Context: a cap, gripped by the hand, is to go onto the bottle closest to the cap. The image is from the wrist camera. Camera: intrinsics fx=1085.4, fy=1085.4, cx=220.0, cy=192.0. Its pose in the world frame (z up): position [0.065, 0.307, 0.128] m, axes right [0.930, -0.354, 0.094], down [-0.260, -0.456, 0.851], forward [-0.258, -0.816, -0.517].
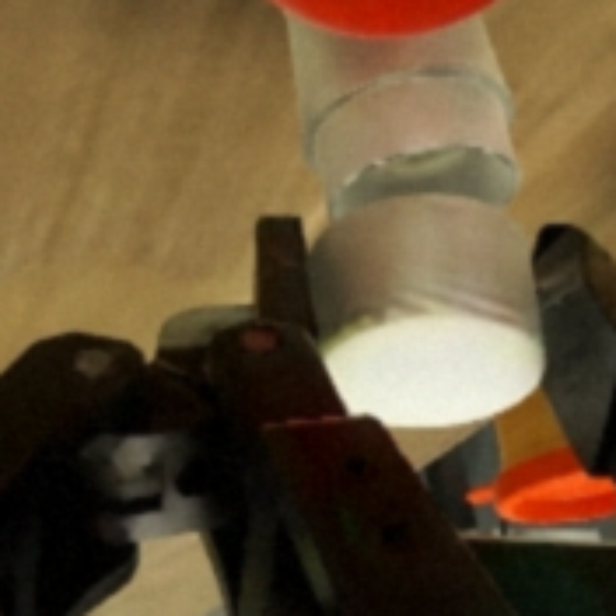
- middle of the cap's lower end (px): [416, 261]
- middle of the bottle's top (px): [423, 200]
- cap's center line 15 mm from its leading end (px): [426, 348]
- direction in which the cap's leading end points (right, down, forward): [0.02, -0.78, 0.62]
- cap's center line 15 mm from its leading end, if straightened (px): [436, 353]
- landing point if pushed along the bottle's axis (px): [406, 212]
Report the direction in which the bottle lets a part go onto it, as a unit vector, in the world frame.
[0.00, 0.00, -1.00]
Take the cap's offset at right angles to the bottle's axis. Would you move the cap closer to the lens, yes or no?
Yes
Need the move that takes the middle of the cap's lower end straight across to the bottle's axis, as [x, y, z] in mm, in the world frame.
[3.2, 2.5, 0.0]
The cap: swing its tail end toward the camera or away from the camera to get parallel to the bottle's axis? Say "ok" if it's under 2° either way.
away
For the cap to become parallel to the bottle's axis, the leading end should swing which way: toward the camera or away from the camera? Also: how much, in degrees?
9° toward
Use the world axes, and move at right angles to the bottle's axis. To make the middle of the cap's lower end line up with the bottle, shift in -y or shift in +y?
+y
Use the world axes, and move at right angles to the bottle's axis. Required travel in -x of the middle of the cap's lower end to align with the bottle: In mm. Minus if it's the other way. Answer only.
-3
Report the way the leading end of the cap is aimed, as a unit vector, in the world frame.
[0.06, -0.16, -0.99]
